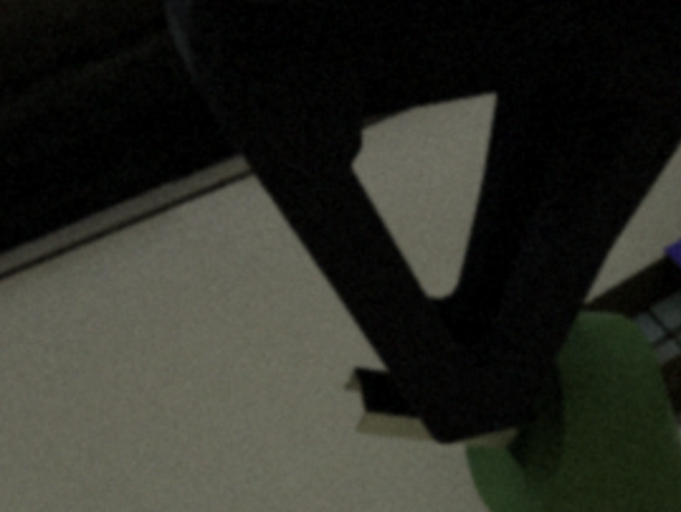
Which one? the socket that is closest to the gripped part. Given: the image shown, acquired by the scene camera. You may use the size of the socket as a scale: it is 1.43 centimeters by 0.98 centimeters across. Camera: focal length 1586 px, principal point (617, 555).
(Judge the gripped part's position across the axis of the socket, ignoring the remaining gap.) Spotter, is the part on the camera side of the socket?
Yes
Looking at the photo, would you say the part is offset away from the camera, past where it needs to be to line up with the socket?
No
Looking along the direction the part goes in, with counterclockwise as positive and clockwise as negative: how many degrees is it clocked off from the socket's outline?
-17°
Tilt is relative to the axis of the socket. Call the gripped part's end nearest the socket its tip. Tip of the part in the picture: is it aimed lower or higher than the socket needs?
lower
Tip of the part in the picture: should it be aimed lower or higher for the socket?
higher
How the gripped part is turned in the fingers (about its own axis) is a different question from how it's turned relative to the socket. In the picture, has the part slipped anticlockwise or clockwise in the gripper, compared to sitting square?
clockwise
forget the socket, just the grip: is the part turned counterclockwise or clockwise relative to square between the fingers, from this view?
clockwise
